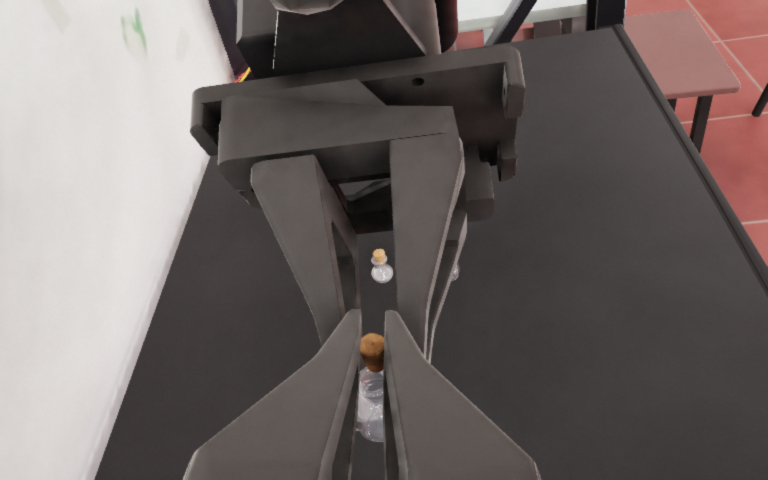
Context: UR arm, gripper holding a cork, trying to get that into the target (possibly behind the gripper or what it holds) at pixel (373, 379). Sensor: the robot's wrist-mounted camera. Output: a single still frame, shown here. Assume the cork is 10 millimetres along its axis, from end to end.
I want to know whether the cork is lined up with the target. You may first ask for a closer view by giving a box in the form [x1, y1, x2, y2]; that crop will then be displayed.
[330, 320, 430, 420]
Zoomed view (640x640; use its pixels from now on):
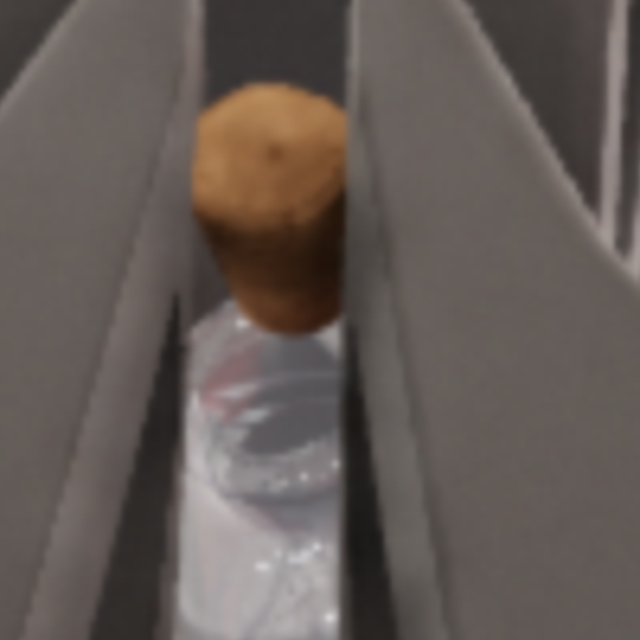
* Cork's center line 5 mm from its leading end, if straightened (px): [282, 224]
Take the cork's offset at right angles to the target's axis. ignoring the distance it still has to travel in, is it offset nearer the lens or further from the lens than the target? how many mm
further from the lens, 2.5 mm
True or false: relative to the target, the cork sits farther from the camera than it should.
True
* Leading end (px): [301, 294]
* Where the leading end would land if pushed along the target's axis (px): [308, 320]
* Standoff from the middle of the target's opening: 1.9 mm
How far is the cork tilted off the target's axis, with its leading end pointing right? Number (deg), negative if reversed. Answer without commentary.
-0.3
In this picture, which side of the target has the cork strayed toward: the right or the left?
It has strayed toward the right.
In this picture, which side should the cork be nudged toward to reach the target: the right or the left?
It should be nudged toward the left.
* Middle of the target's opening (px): [279, 379]
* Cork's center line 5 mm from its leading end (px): [282, 223]
